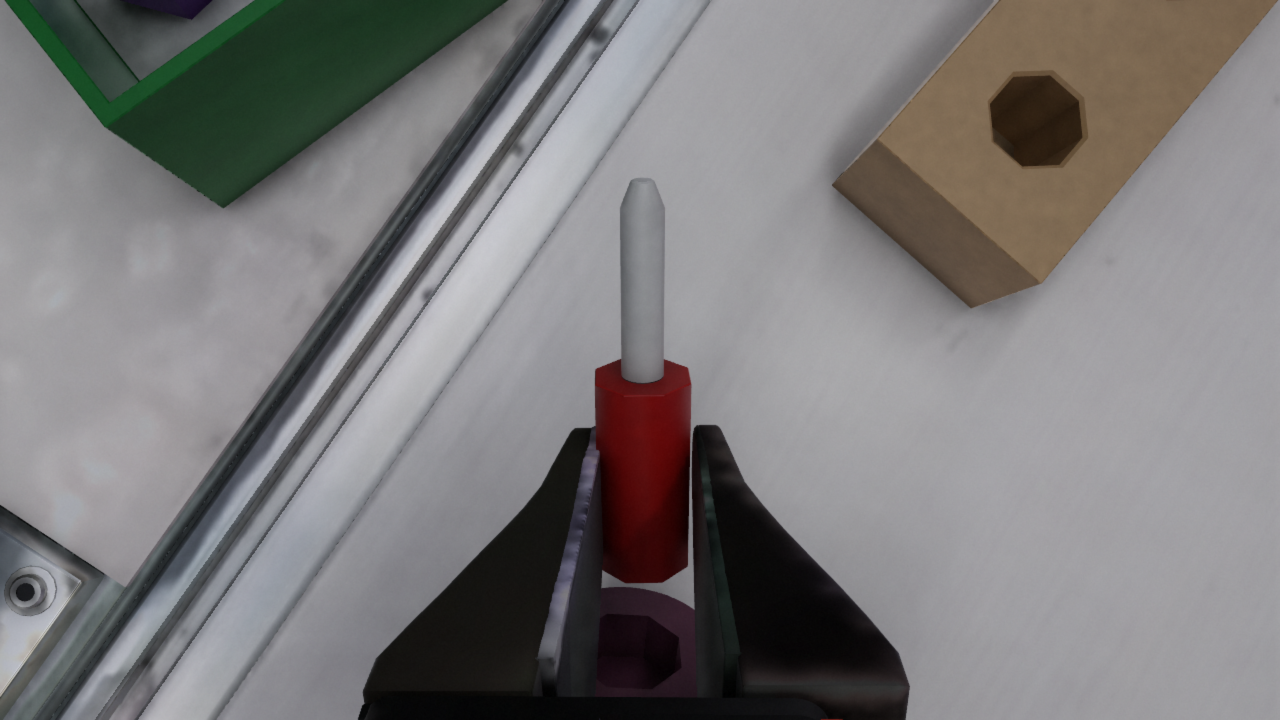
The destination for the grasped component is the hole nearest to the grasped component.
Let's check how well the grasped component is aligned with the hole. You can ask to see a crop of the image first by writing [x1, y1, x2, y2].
[300, 30, 990, 720]
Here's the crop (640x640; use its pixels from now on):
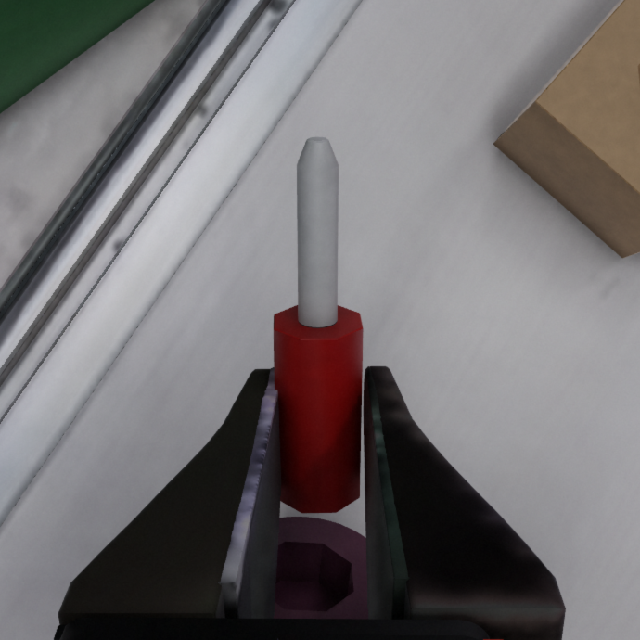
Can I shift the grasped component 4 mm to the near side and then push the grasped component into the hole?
No. That move goes the wrong way. Swing the grasped component's tail end 5° right and 3° to the near side, pivoting on its leading end. Move the grasped component 4 mm to the far side. Then push it straight in.
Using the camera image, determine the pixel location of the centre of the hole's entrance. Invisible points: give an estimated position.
(304, 574)
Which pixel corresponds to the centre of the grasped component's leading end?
(317, 489)
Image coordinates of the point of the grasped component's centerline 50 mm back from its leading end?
(317, 278)
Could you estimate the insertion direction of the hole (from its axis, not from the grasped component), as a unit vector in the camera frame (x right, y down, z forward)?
[-0.09, 0.90, 0.43]
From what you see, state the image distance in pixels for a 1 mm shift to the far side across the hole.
2.9
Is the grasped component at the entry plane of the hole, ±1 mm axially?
No
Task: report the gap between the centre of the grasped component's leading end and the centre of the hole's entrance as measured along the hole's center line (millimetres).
28 mm
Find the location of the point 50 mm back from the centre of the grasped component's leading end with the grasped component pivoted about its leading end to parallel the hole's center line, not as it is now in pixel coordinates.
(340, 284)
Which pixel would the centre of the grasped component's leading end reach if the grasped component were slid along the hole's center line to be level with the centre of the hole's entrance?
(307, 586)
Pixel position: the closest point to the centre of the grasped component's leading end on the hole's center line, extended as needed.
(315, 478)
